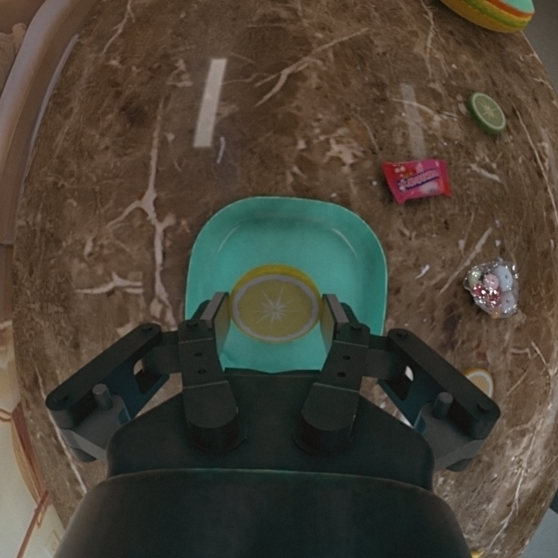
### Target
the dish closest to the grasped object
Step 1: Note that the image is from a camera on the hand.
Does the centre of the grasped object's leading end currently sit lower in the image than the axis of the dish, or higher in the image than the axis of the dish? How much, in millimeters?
lower, 0.9 mm
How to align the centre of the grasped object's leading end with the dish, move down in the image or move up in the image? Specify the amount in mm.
up, 0.9 mm
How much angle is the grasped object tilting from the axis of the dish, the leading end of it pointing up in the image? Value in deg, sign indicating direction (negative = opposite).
36.1
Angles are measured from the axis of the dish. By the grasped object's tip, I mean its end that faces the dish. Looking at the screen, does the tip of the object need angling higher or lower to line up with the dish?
Lower
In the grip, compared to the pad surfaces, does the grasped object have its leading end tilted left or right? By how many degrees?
0.0°
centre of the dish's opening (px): (286,298)
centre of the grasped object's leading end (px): (275,301)
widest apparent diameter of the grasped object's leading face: 88 px
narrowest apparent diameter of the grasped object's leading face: 70 px
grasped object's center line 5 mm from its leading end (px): (275,306)
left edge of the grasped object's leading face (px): (231,300)
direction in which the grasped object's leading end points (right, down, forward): [0.01, -0.55, 0.83]
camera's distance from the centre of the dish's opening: 18.2 cm
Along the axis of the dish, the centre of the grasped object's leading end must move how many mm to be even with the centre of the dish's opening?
Unclear from nearly end-on: probably 10 to 29 mm. A side view would help.
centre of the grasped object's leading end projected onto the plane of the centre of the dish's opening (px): (276,300)
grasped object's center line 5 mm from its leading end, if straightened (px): (275,301)
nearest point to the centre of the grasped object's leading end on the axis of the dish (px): (287,299)
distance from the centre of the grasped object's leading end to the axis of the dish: 6.9 mm
